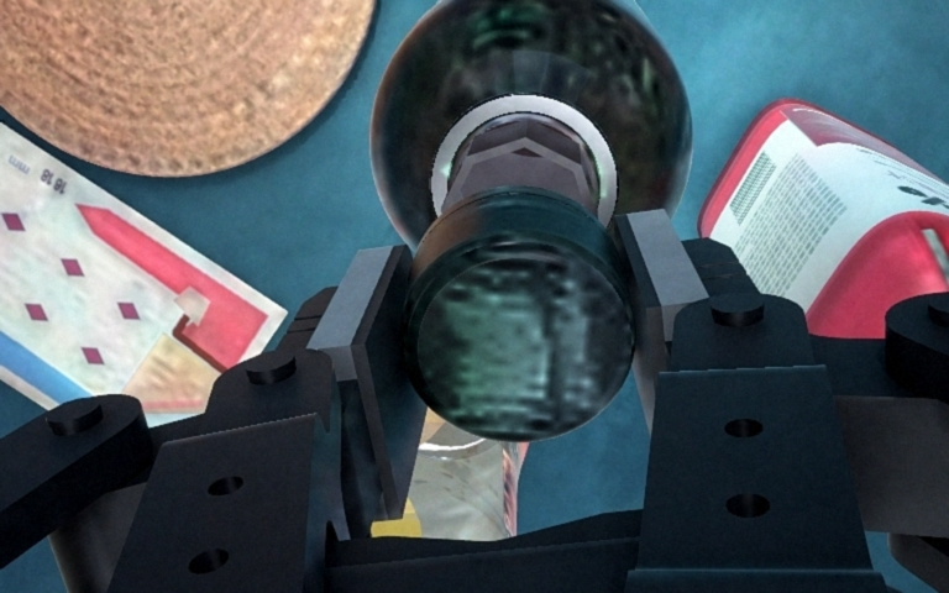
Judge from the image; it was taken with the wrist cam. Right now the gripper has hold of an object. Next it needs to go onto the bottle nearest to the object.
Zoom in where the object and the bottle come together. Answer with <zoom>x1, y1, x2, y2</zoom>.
<zoom>250, 80, 620, 450</zoom>
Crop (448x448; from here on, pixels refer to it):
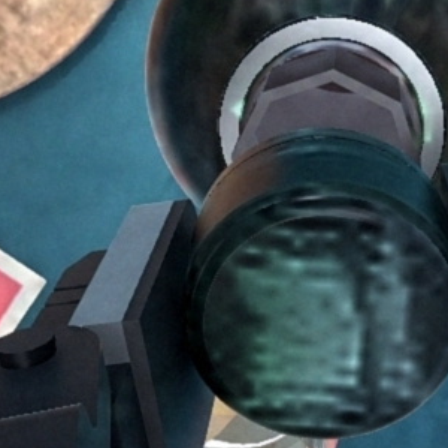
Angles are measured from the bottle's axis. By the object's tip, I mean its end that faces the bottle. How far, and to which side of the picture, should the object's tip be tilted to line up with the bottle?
3.3° to the right
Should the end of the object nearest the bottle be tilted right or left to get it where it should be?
right
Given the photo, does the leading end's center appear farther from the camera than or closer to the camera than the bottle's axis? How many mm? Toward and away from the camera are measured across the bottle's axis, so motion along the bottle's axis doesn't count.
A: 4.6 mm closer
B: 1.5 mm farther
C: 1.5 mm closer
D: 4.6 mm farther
D
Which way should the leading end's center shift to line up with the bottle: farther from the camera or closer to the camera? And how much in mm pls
4.6 mm closer
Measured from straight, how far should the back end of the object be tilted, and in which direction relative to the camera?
4.1°, toward the camera
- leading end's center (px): [322, 248]
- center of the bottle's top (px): [325, 164]
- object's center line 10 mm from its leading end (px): [323, 287]
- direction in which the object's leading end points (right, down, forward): [0.03, -0.43, 0.90]
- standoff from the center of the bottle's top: 17.9 mm
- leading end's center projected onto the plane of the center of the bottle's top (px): [328, 200]
